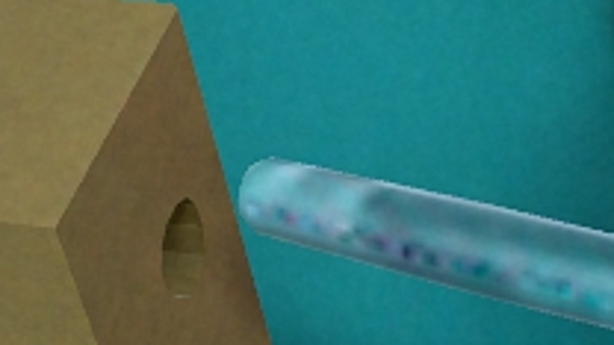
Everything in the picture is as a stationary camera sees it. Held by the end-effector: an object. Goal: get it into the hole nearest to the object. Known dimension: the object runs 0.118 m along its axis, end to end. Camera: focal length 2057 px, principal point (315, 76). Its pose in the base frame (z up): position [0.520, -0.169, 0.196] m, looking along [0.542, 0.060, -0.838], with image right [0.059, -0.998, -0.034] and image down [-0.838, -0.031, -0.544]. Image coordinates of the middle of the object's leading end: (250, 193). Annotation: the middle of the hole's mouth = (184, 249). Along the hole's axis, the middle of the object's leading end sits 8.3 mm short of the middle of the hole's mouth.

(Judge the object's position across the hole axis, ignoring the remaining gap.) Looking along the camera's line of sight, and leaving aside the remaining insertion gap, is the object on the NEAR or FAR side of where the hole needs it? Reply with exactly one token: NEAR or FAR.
NEAR
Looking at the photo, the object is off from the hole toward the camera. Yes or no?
Yes
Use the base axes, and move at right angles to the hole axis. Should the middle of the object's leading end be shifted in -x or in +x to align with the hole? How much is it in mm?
0.6 mm -x
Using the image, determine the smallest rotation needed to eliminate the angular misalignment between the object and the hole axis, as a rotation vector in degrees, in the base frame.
[-5, 2, 5]
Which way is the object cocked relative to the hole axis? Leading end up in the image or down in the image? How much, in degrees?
7° up
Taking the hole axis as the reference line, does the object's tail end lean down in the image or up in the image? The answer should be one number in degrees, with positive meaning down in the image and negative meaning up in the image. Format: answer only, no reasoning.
7
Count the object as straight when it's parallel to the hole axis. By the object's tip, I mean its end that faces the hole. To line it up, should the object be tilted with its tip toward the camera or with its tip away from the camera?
Tilt it 3° with its tip away from the camera.
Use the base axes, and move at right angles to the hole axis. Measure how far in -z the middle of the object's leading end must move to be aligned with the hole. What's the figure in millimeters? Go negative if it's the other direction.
9.5
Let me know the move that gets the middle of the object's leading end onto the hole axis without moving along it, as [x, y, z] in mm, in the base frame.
[-0.6, -2.0, -9.5]
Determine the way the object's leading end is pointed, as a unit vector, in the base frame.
[0.29, 0.95, -0.11]
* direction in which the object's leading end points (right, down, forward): [-0.93, -0.21, 0.31]
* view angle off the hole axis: 67°
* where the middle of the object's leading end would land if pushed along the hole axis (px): (148, 181)
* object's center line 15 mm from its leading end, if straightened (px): (445, 216)
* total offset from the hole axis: 9.7 mm
